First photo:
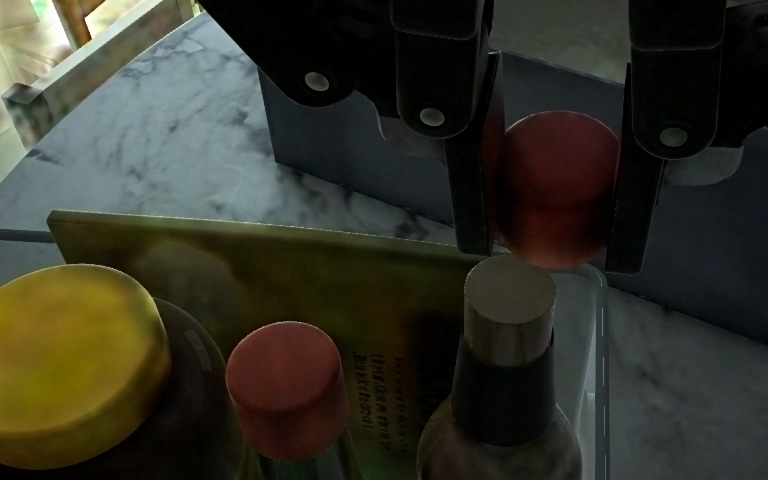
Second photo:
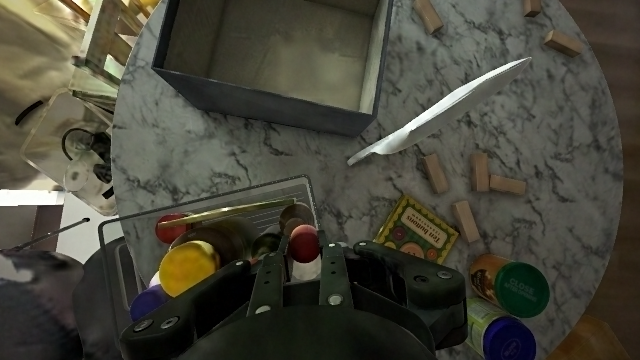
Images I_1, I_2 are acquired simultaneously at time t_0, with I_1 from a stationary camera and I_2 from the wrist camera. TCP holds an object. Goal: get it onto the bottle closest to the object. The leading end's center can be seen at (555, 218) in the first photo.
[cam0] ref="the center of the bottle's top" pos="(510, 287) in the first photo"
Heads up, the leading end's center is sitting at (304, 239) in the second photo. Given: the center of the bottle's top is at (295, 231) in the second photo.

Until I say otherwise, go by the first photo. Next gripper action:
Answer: Tilt the object's back end 9° away from the camera, pivoting on its leading end. Shift the object 8.6 mm left and 4.2 mm away from the camera. Then slide it straight on.
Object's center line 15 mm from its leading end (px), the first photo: (559, 172)
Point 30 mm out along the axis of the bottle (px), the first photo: (515, 194)
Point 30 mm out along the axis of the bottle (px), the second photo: (293, 236)
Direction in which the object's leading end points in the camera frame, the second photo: [-0.09, -0.07, 0.99]
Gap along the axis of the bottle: 28.2 mm
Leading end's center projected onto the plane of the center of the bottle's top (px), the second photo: (304, 233)
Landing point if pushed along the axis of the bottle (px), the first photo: (547, 304)
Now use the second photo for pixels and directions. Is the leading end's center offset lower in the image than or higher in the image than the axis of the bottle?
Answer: Lower
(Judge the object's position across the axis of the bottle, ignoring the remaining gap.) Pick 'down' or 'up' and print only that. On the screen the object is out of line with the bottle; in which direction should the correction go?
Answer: up
